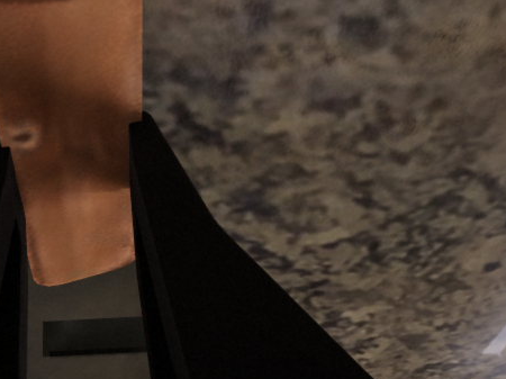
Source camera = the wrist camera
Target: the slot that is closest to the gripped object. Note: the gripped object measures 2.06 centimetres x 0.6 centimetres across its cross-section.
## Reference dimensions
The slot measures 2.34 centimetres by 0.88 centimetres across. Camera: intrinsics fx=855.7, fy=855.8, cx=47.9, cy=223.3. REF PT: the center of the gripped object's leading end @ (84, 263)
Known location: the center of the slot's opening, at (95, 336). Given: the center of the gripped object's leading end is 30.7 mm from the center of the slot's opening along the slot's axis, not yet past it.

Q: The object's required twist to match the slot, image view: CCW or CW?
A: CW

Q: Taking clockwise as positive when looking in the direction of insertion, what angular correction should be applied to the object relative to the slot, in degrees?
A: 14°

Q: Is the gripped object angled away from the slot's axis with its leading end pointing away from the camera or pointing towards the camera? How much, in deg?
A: 5° away

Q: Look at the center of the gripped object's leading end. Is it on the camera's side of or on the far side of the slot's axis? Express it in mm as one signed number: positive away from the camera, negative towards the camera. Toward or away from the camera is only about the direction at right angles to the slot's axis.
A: -0.4

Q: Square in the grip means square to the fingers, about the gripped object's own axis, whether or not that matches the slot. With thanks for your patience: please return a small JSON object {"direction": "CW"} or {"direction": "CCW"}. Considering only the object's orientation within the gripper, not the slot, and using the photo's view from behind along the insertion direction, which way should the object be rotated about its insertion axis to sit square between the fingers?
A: {"direction": "CW"}

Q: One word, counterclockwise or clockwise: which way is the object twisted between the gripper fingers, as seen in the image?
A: counterclockwise
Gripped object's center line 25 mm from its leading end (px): (76, 192)
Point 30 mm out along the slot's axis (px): (86, 263)
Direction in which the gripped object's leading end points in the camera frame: [0.09, 0.50, 0.86]
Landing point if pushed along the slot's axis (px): (94, 338)
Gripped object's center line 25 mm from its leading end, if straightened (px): (74, 182)
